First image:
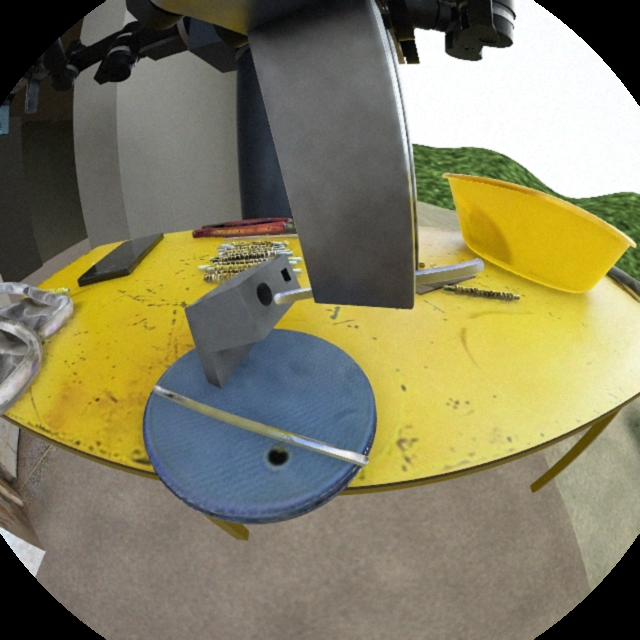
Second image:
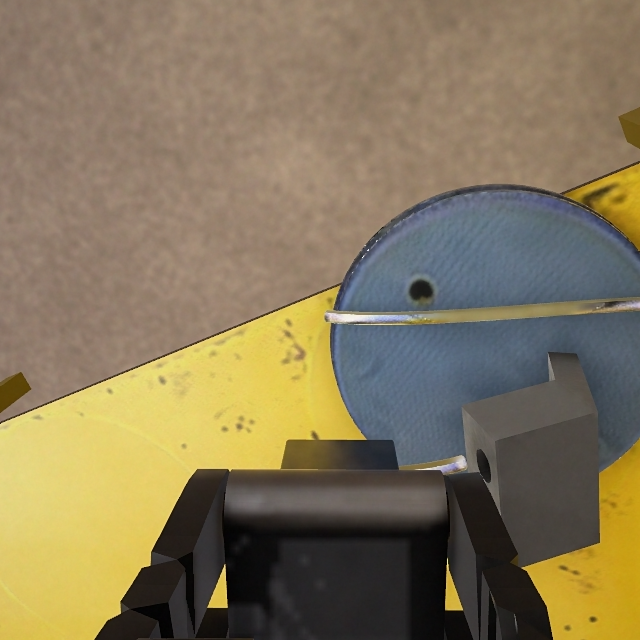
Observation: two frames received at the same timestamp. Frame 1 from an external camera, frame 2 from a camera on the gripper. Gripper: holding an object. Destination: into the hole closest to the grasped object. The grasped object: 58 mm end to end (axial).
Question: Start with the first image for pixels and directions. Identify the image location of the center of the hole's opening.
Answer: (264, 294)
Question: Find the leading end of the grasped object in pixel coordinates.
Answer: (276, 299)
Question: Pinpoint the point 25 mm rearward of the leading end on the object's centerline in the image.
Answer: (354, 286)
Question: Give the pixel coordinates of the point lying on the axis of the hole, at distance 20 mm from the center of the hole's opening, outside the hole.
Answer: (323, 274)
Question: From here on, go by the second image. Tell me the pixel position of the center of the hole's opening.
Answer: (483, 465)
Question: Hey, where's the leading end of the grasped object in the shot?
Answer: (466, 462)
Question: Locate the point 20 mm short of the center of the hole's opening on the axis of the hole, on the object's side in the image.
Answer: (399, 489)
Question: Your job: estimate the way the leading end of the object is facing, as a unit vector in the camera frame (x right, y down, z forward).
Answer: [0.99, -0.10, 0.13]
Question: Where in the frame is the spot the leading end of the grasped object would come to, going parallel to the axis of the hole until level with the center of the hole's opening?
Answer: (478, 458)
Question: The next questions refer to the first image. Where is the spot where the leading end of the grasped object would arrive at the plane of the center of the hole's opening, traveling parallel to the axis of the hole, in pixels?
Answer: (268, 302)
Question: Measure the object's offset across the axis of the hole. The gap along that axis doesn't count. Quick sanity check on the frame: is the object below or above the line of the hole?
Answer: Below
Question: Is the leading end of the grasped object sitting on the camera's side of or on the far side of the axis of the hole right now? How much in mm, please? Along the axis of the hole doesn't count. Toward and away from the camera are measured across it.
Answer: 0 mm
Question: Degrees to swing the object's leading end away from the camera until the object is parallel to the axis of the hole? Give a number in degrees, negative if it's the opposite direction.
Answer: -5
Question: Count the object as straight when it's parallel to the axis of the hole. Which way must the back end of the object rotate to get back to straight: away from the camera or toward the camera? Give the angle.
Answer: Away from the camera, 5°
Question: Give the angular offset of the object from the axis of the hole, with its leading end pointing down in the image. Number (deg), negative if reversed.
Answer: -6
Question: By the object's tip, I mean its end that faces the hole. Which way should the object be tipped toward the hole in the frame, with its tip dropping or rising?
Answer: dropping
